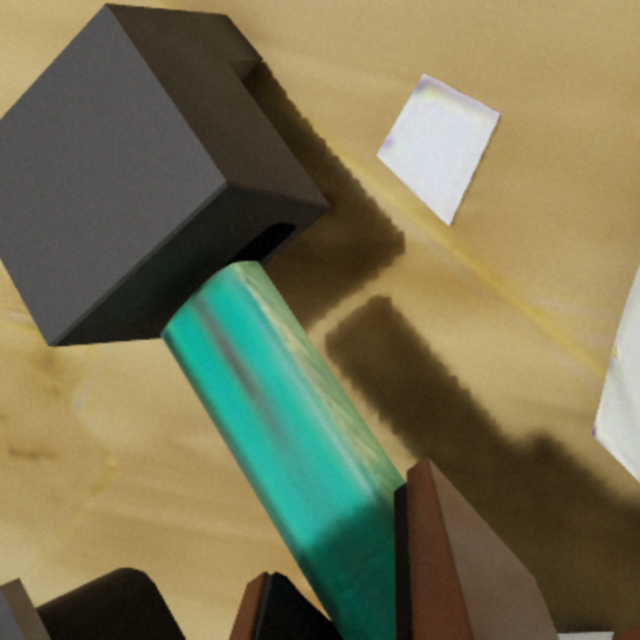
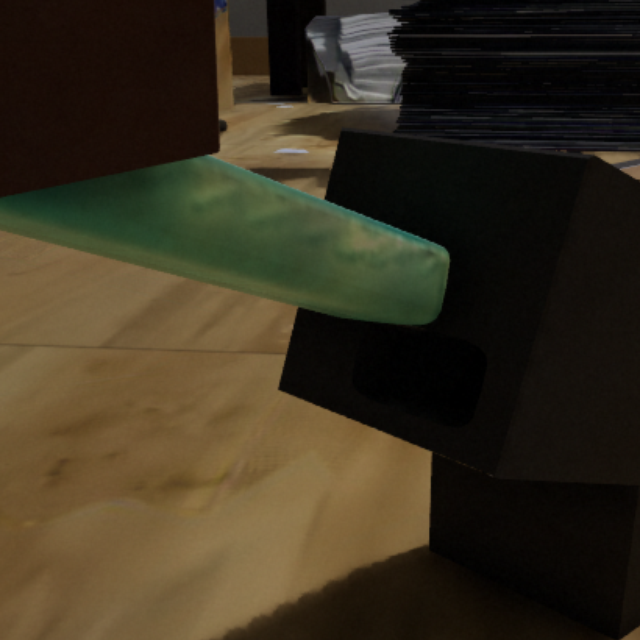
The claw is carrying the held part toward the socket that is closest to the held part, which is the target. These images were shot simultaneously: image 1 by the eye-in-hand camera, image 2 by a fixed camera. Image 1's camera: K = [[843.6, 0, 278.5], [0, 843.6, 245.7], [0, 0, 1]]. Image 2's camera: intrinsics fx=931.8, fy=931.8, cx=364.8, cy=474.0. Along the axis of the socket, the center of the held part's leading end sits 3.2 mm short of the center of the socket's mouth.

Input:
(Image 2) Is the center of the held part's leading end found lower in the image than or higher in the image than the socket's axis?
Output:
Higher

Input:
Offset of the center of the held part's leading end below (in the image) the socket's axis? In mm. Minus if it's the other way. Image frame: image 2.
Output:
-11

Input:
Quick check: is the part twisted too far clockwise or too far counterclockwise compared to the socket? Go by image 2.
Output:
counterclockwise

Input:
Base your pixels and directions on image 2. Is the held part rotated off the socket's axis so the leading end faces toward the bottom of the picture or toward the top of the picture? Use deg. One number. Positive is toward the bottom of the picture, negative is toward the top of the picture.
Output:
1

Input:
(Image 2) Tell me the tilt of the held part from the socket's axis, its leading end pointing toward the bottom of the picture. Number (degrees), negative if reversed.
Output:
1

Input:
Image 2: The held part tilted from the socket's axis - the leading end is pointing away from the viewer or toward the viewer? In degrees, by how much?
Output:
1° away

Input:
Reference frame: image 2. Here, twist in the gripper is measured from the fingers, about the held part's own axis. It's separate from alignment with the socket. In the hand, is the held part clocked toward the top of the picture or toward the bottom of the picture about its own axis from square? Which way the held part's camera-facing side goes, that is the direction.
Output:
Up

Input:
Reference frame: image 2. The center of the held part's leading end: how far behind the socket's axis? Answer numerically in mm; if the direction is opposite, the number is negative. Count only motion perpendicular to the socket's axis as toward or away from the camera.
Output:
6

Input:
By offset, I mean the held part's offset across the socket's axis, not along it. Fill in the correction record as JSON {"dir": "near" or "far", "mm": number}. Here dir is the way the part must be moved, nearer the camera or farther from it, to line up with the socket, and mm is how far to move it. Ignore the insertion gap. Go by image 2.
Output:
{"dir": "near", "mm": 6}
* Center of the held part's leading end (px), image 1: (204,292)
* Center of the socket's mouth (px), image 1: (246,260)
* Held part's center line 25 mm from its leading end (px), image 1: (276,405)
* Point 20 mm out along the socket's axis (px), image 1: (301,344)
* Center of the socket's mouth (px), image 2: (415,371)
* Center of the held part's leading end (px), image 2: (388,283)
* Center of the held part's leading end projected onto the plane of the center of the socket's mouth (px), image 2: (403,287)
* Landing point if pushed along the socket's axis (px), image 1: (195,278)

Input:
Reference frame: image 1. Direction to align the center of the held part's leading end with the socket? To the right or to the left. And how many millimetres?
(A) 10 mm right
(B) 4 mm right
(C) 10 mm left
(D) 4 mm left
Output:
A

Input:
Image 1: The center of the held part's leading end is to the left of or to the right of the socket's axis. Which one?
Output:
Left

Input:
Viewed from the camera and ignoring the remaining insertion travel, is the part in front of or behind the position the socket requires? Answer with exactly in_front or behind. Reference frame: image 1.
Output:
in_front

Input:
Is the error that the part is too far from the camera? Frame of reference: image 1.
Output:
No
